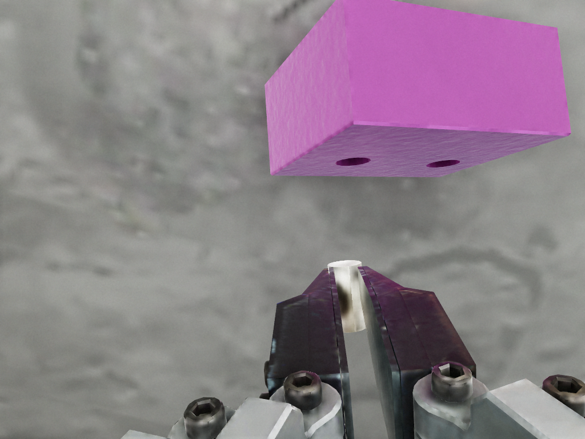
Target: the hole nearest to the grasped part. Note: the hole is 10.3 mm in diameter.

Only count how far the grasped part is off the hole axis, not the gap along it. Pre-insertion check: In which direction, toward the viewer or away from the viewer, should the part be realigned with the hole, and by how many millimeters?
Away from the viewer, 6.6 mm
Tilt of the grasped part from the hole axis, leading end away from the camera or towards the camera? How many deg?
11° towards
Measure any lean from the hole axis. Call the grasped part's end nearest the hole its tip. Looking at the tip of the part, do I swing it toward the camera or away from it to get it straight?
Away
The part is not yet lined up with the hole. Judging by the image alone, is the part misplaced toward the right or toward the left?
Toward the left
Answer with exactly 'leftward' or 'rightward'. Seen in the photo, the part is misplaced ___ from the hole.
leftward
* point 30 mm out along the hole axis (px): (361, 266)
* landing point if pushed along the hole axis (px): (335, 158)
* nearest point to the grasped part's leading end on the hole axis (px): (361, 262)
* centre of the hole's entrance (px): (352, 161)
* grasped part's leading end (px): (344, 263)
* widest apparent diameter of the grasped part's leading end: 34 px
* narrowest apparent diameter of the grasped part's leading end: 6 px
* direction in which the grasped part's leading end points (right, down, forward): [-0.10, -0.99, -0.09]
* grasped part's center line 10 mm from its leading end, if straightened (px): (347, 301)
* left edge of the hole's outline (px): (334, 163)
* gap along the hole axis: 29.1 mm
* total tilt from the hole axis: 11°
